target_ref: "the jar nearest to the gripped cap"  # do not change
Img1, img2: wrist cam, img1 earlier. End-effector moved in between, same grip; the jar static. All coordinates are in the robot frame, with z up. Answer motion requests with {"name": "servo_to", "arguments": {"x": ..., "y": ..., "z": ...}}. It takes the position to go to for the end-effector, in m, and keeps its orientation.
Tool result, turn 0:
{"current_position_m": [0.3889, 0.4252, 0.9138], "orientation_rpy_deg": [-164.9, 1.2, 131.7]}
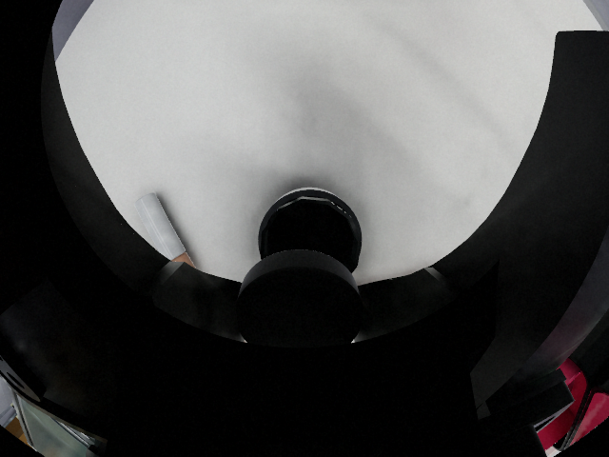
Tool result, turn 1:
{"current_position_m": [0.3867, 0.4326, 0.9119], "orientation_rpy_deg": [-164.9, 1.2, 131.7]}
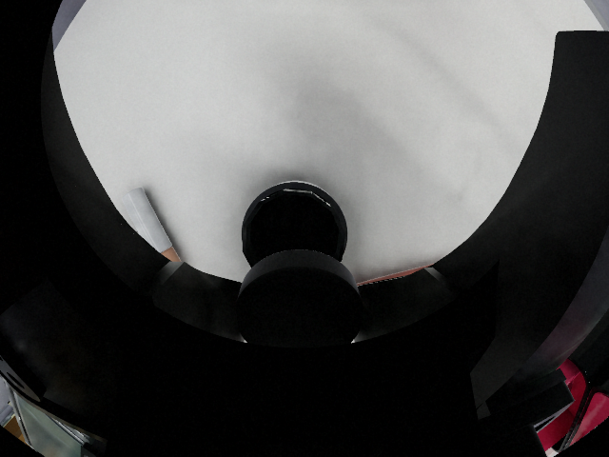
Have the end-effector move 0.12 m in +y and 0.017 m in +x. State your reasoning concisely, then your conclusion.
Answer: Now at [0.3867, 0.4326, 0.9119]
Move by [0.0170, 0.1200, 0.0000]
x: 0.3867 + 0.0170 = 0.4037
y: 0.4326 + 0.1200 = 0.5526
z: 0.9119 + 0.0000 = 0.9119
Answer: {"name": "servo_to", "arguments": {"x": 0.4037, "y": 0.5526, "z": 0.9119}}
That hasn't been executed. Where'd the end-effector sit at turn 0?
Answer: [0.3889, 0.4252, 0.9138]
